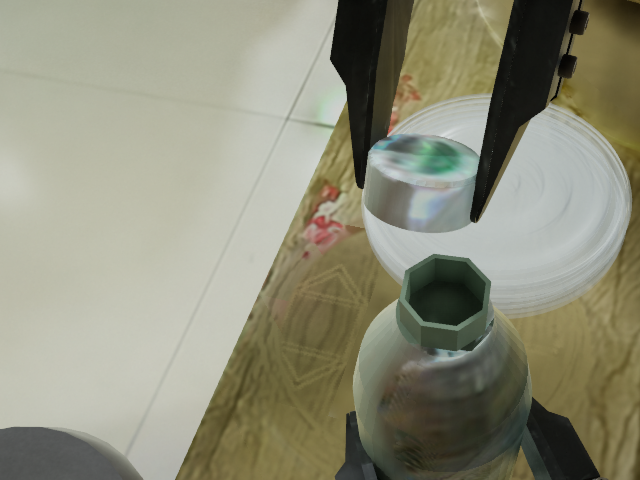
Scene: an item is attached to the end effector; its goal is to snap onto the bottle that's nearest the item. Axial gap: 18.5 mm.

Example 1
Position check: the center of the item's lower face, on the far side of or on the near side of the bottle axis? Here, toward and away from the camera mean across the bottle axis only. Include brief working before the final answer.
Lower end at [419, 205], bottle at [445, 290]
Gap along the axis ≈ 18.5 mm
Pushed straight on, it lands at [419, 247]
Its miss has a component of 43.0 px to the far side
Scale that way ≈ 2.98 px/mm
Offset = 43.0 / 2.98 = 14.4 mm
Answer: Far side
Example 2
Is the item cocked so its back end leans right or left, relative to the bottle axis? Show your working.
Lower end at [419, 205]
10 mm back along its center line: [424, 171]
If it were straight, that would be at [418, 180]
The difference has a component of 5.2 px right
At about 3.94 px/mm, that's 5.2 / 3.94 = 1.3 mm
Its back end leans asin(1.3 / 10) = 7° that way, so its lower end points left
Answer: Right
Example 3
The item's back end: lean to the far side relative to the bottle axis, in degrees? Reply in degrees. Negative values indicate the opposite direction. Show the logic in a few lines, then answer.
If it were straight, the item would be seen about 39° from end-on
It's seen about 62° from end-on
Its back end leans 62 - 39 = 23° to the far side, so its lower end points to the near side
Answer: 23
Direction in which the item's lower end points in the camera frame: [-0.08, 0.85, 0.51]
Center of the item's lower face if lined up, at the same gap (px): [446, 250]
